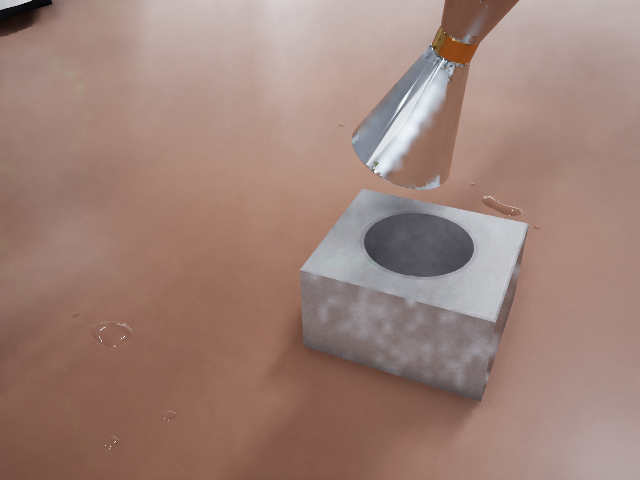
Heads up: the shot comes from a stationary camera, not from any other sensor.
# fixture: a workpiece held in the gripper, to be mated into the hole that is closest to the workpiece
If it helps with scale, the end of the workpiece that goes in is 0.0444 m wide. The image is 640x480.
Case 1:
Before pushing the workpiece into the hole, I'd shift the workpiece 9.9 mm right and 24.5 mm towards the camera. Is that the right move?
No. Tilt the workpiece's top 19° left and 7° away from the camera, pivoting on its lower end. Then make that move, and push it straight in.
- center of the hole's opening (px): [418, 242]
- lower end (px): [400, 153]
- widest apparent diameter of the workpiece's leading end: 105 px
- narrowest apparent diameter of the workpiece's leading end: 58 px
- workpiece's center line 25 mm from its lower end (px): [424, 105]
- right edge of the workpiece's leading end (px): [449, 170]
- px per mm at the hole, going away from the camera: 1.4
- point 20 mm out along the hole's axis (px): [421, 202]
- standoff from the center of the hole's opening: 28.1 mm
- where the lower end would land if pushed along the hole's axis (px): [397, 209]
